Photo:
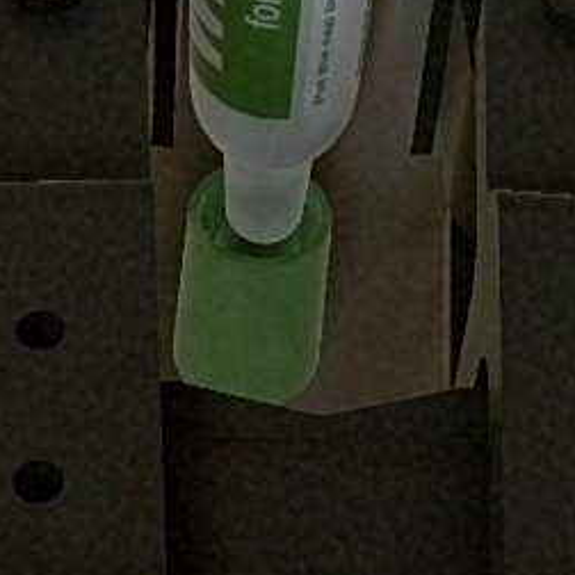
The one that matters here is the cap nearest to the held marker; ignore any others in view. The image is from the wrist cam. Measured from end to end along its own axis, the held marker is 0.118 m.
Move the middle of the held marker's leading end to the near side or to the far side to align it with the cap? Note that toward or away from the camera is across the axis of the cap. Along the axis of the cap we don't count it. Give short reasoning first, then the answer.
Leading end at (252, 245), cap at (260, 212)
Gap along the axis ≈ 0.5 mm
Pushed straight in, it lands at (252, 248)
Its miss has a component of 37.5 px to the near side
Scale that way ≈ 6.86 px/mm
Offset = 37.5 / 6.86 = 5.5 mm
Answer: far side

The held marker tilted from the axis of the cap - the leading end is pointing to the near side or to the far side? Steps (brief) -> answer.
If it were straight, the held marker would be seen about 42° from end-on
It's seen about 30° from end-on
Its back end leans 42 - 30 = 12° to the near side, so its leading end points to the far side
Answer: far side

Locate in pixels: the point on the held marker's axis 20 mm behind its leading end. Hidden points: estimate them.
(260, 143)

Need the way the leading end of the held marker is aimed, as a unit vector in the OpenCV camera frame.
[-0.08, 0.59, 0.80]

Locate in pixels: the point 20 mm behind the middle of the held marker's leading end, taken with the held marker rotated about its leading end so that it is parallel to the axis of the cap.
(266, 112)
